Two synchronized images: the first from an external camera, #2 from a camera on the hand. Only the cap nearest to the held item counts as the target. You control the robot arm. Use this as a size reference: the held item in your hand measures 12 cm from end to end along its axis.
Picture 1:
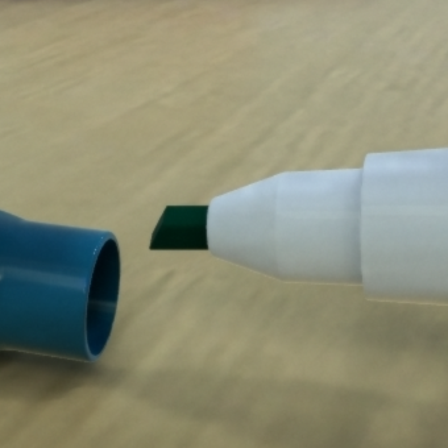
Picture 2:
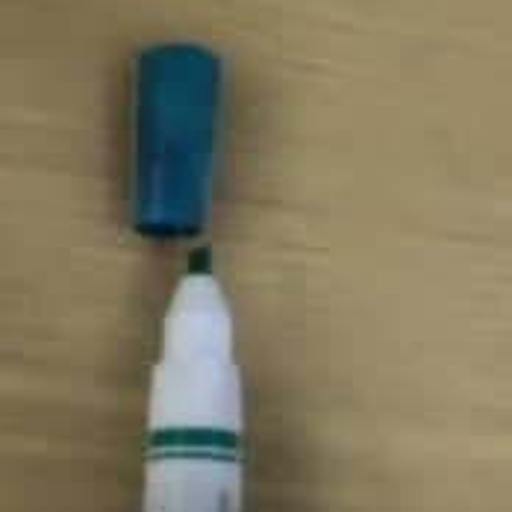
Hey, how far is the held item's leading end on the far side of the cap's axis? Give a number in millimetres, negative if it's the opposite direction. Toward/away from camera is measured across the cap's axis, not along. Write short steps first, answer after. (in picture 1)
Picture 1: leading end at (148, 233), cap at (103, 297)
Picture 2: leading end at (201, 243), cap at (167, 231)
Let g be the gap along the axis, d the offset away from picture 1's camera, and s the offset downward in picture 1
s ≈ -7.7 mm
In picture 1 it looks 3.9 mm out along the axis: 0.97 g + 0.25 d + 0.01 s = 3.9
In picture 2 it looks 6.6 mm across the axis (right is positive): 0.88 d - 0.48 s = 6.6
Solving: g = 3.2 mm, d = 3.3 mm
Answer: 3.3

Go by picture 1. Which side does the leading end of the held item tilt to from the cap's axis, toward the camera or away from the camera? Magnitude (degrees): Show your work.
If it were straight, the held item would be seen about 77° from end-on
It's seen about 75° from end-on
Its back end leans 77 - 75 = 2° toward the camera, so its leading end points away from the camera
Answer: 2 degrees away

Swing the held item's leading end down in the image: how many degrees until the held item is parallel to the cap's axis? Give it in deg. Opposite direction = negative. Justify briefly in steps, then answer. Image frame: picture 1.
Leading end at (148, 233)
30 mm back along its center line: (420, 232)
If it were straight, that would be at (418, 268)
The difference has a component of 35.9 px up in the image
At about 9.37 px/mm, that's 35.9 / 9.37 = 3.8 mm
Its back end leans asin(3.8 / 30) = 7° that way, so its leading end points down in the image
Answer: -7
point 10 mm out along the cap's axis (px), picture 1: (191, 309)
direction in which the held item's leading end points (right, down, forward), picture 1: [-0.96, 0.00, 0.26]
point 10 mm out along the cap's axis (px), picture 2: (164, 282)
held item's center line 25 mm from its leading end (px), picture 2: (198, 372)
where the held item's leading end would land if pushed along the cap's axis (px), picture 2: (202, 225)
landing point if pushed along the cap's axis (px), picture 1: (119, 229)

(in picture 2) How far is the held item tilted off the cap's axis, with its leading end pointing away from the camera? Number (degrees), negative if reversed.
7

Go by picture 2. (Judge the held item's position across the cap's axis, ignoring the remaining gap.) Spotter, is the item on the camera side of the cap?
Yes
